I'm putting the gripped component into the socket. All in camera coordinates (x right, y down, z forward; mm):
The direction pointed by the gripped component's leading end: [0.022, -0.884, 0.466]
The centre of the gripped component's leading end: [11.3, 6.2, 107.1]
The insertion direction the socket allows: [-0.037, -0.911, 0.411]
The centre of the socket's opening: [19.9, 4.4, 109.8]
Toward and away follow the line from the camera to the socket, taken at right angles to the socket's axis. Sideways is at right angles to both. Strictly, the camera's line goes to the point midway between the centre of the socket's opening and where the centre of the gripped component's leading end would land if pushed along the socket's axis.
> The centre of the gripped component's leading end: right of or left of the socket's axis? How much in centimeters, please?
0.83 cm left

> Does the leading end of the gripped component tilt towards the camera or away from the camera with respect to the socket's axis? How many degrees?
4° away

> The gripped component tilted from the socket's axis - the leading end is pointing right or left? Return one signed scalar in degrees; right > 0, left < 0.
3

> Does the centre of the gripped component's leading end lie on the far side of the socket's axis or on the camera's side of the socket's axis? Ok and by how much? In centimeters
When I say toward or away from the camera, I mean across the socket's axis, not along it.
0.31 cm to the camera's side
